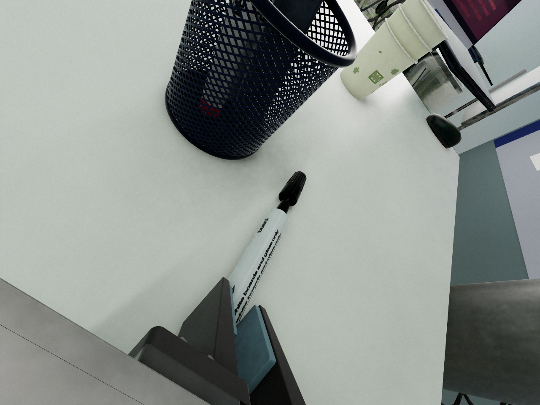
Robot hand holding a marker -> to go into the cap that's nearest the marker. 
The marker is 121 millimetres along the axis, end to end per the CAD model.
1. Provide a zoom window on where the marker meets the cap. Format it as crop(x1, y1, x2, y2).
crop(240, 150, 340, 250)
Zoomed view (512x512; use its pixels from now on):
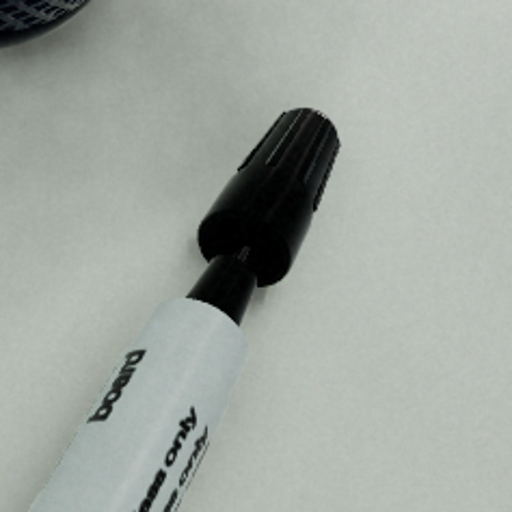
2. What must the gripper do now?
It's lined up and straight, so slide it straight in.
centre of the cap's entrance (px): [242, 251]
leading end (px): [246, 250]
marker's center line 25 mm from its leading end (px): [185, 362]
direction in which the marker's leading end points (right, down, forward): [0.40, -0.65, 0.65]
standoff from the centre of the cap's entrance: 1 mm
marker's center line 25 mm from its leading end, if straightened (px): [182, 363]
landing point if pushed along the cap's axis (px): [248, 246]
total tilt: 1.6°
